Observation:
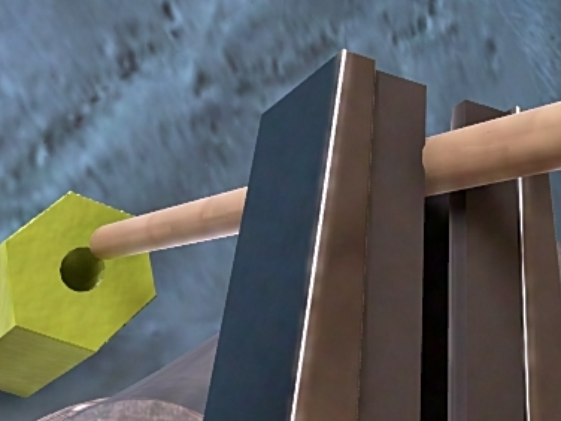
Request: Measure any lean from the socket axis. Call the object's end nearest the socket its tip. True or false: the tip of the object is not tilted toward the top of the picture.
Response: False

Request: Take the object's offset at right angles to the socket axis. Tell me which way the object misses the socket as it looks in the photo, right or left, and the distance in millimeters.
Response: Right, 1.5 millimeters

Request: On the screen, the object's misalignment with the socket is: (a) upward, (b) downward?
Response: (a) upward
